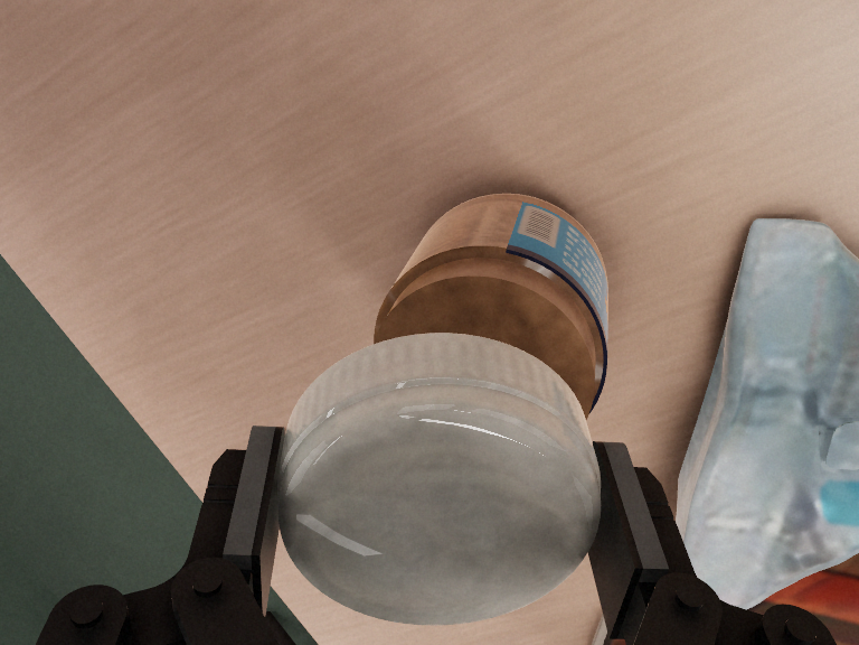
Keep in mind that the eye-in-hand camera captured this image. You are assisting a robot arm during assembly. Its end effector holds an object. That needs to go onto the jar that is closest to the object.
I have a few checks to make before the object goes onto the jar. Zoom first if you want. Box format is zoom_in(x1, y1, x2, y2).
zoom_in(150, 125, 670, 645)
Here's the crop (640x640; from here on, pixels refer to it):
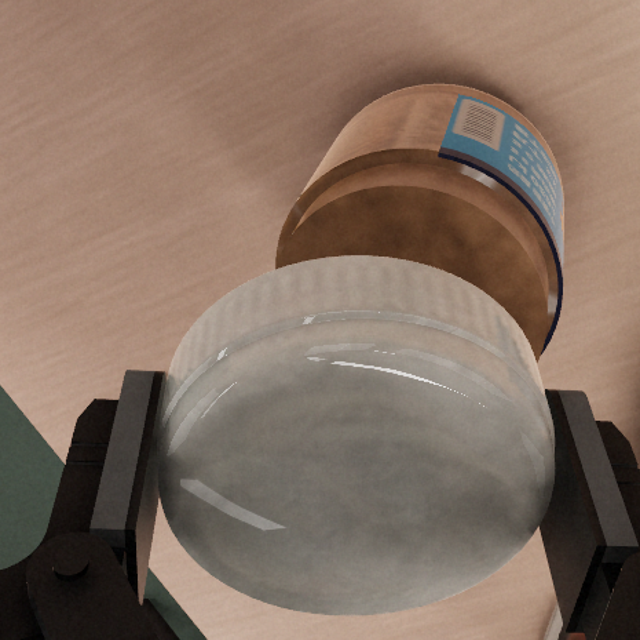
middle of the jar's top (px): [405, 314]
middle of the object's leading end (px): [352, 403]
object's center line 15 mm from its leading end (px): [356, 464]
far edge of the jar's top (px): [370, 421]
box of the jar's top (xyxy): [271, 185, 547, 428]
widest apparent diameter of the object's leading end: 373 px
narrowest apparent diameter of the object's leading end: 268 px
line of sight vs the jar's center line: 31°
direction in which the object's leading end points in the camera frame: [-0.03, -0.58, 0.82]
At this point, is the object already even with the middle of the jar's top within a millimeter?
no
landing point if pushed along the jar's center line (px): [386, 306]
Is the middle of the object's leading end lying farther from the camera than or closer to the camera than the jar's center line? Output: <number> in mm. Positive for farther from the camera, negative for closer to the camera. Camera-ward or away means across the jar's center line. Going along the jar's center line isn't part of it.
-0.4
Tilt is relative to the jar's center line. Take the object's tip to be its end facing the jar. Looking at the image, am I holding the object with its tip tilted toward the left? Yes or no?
Yes
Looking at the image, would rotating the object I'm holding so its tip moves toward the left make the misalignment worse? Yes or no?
Yes
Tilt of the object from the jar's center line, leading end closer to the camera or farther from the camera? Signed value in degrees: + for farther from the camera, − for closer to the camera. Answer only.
-6
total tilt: 16°
